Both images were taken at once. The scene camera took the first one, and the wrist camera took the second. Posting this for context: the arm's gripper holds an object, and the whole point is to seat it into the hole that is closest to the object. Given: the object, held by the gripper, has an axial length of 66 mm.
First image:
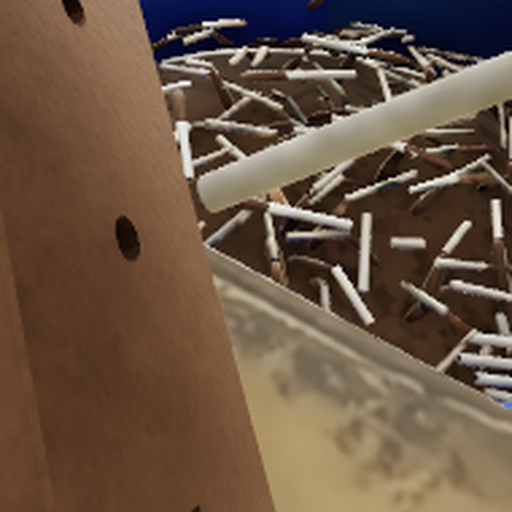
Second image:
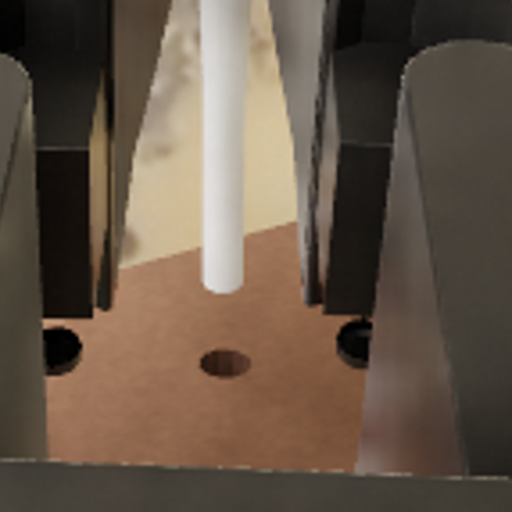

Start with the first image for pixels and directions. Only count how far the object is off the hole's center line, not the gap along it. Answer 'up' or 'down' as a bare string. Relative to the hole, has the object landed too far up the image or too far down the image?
up

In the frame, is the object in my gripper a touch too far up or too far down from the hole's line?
up

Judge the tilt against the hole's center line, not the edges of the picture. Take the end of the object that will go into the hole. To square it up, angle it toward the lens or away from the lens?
Toward the lens

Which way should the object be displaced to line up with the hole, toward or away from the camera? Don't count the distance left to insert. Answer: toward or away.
away

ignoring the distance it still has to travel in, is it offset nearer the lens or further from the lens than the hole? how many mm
nearer the lens, 1.5 mm

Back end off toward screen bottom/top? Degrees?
Toward screen top, 1.5°

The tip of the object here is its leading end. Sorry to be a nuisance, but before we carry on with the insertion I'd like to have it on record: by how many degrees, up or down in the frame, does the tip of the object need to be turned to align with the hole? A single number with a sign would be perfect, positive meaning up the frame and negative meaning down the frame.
+1.5°

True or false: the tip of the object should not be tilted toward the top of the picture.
False
